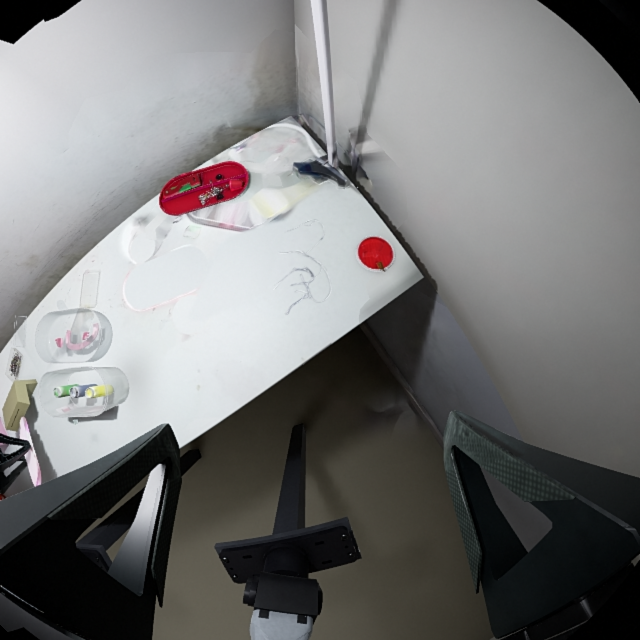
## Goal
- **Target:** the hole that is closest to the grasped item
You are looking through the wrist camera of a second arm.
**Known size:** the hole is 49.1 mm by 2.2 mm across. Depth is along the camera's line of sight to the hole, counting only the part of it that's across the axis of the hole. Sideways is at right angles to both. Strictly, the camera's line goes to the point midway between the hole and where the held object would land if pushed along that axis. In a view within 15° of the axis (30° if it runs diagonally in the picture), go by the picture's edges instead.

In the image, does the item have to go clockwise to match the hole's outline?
Yes.
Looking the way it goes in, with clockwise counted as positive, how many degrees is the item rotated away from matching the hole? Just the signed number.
-5
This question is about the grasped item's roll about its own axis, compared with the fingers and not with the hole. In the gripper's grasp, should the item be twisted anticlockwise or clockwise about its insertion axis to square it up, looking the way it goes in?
Anticlockwise
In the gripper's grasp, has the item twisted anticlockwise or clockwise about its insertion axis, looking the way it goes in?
Clockwise
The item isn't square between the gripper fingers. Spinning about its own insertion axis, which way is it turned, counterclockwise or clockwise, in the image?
clockwise
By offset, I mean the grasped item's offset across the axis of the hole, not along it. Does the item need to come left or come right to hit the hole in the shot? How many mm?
Left, 10.5 mm
